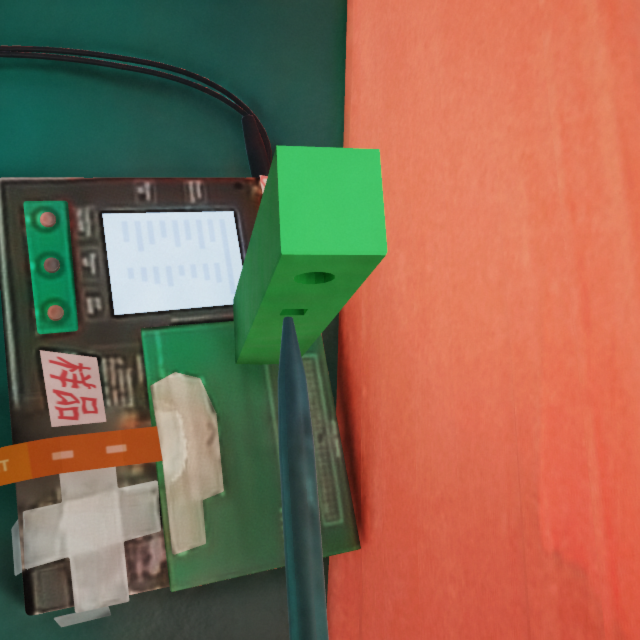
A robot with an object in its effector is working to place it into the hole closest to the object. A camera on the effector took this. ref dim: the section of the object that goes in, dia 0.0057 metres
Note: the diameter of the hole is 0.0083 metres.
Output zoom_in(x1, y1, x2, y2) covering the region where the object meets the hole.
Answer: zoom_in(170, 250, 390, 470)
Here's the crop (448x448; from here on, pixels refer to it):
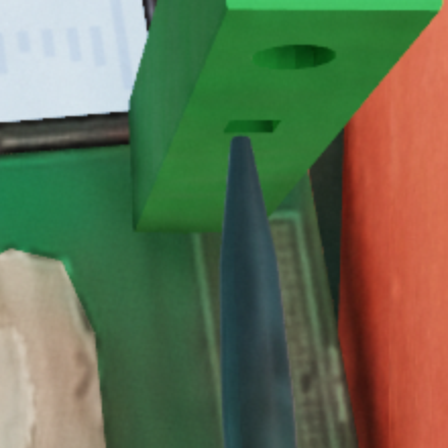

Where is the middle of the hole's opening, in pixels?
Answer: [293, 57]

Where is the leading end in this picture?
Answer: [240, 137]

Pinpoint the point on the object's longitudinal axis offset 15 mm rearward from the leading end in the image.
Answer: [250, 288]

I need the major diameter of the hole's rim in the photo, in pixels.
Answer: 85

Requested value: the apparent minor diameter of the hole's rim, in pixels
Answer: 24

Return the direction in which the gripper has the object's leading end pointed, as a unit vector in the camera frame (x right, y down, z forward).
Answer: [-0.08, -0.94, 0.33]

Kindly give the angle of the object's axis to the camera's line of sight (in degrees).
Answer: 70.3

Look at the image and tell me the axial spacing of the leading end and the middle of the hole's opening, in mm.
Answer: 6.9

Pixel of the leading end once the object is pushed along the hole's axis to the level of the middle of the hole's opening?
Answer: [237, 68]

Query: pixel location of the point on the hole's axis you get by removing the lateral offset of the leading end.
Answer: [297, 127]

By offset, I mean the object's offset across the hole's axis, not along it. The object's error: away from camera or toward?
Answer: Away from the camera.

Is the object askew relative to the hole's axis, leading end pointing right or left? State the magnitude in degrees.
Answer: 1.2° left

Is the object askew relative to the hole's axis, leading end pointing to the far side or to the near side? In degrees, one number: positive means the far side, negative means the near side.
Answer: 6.0
